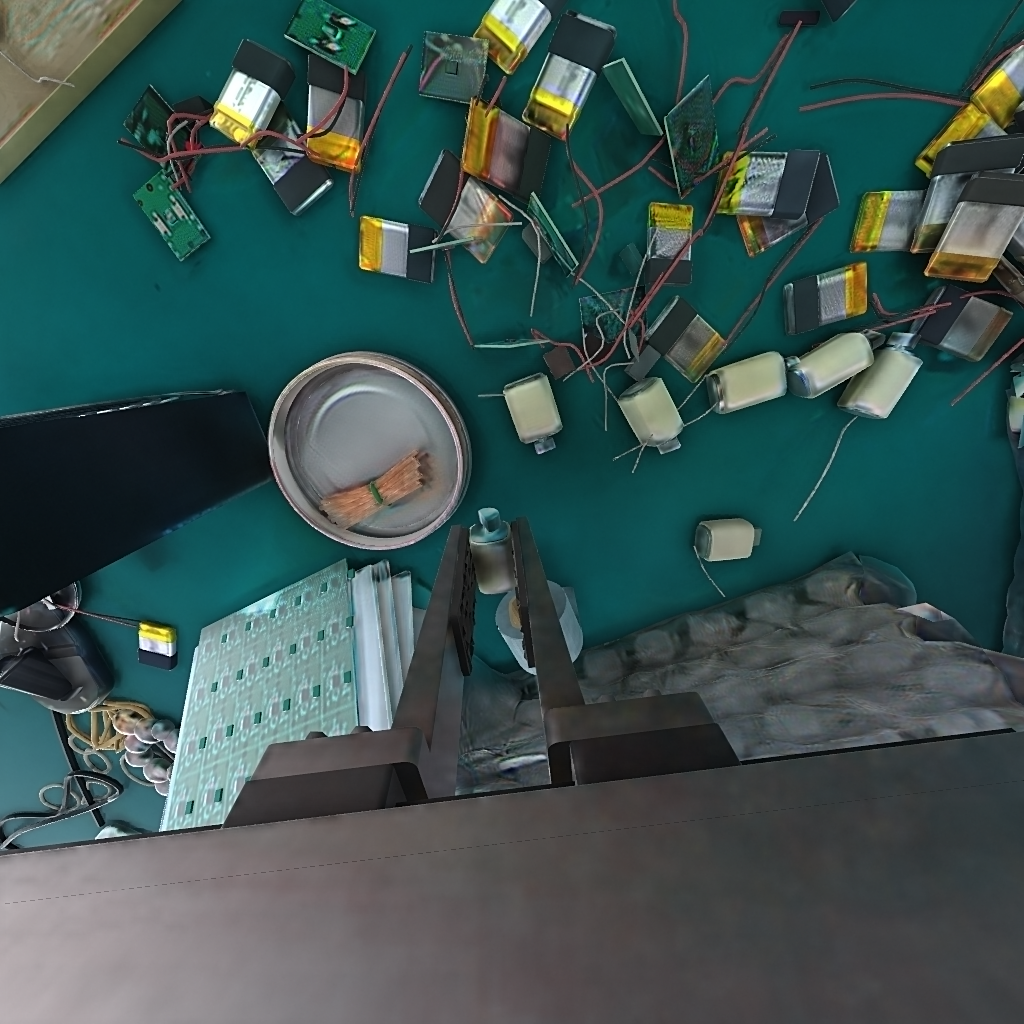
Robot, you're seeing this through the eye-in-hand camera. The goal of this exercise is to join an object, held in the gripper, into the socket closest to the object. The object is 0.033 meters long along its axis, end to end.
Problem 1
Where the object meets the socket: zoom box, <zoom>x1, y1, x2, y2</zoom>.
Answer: <zoom>430, 500, 620, 690</zoom>
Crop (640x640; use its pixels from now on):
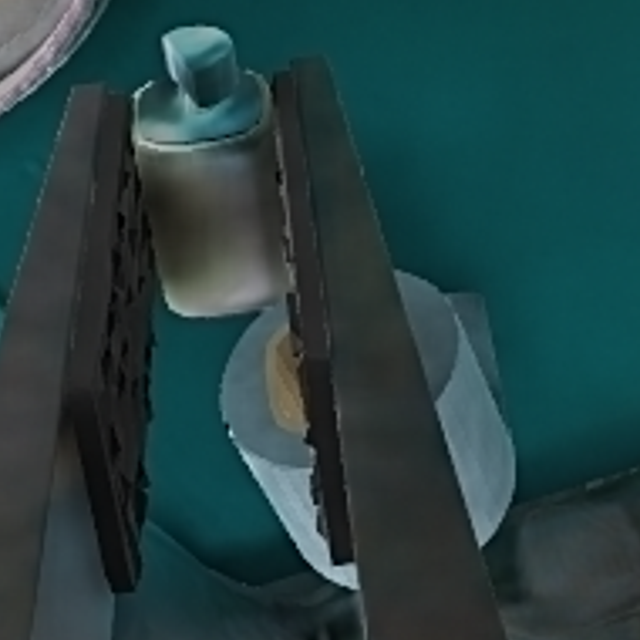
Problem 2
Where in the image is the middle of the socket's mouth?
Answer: x=337, y=361
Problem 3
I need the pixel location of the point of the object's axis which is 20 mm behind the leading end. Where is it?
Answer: x=206, y=144
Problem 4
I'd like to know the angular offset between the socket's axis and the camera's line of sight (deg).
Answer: 45
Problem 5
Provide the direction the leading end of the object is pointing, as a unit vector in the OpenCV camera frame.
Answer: [0.11, 0.85, 0.52]
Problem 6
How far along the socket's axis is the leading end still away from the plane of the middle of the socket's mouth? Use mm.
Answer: 21.6 mm
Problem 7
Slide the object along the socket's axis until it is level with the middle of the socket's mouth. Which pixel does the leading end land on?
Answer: x=294, y=397
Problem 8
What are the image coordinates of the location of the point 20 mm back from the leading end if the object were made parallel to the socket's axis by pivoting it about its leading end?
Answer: x=162, y=157
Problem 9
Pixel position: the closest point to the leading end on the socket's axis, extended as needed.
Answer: x=277, y=243
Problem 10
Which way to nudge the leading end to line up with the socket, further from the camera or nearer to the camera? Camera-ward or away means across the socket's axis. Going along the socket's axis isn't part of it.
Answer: Further
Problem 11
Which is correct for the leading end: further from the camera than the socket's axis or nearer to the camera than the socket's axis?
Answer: Nearer
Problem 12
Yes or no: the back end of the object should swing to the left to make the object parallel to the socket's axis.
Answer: Yes
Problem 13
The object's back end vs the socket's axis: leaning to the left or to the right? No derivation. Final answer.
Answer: Right
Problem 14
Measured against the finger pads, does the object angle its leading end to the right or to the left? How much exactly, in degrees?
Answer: 0°
